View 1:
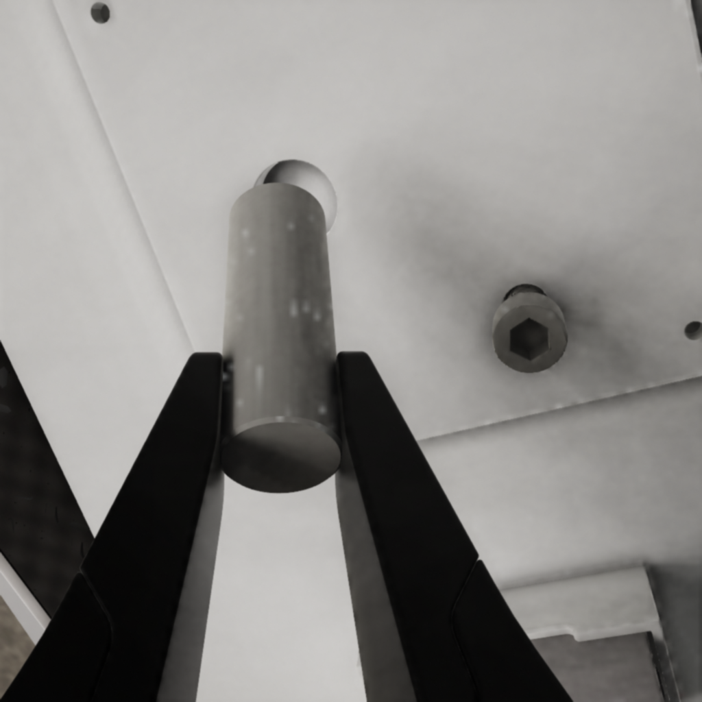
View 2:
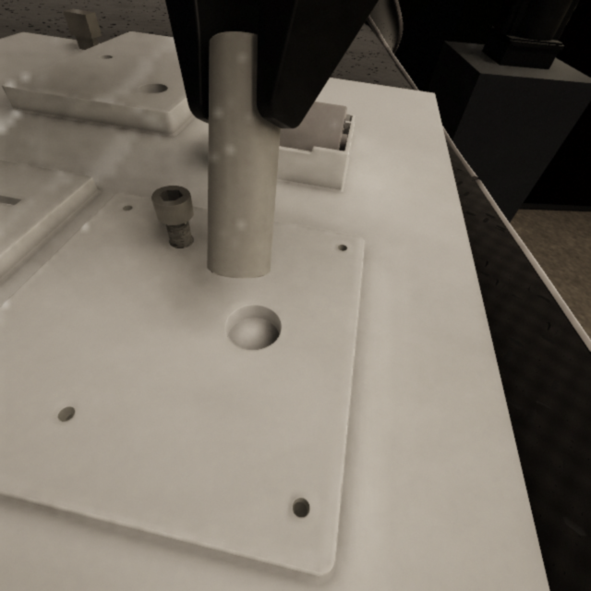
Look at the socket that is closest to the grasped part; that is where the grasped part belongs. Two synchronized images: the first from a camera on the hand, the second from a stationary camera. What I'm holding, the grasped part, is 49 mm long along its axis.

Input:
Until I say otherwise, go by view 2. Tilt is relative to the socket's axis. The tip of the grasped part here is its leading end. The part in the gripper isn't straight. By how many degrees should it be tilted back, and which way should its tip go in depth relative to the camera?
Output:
29°, tip away from the camera
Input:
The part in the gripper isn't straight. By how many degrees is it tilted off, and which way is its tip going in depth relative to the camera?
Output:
29°, tip toward the camera
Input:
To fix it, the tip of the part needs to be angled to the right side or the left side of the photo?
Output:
It needs to be angled to the right side.
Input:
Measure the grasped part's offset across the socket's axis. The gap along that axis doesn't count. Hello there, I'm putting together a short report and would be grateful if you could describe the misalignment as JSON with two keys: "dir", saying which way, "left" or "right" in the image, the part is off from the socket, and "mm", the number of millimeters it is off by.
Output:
{"dir": "left", "mm": 3.2}
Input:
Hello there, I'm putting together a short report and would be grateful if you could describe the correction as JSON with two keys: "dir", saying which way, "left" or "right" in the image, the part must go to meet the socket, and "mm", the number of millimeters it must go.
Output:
{"dir": "right", "mm": 3.2}
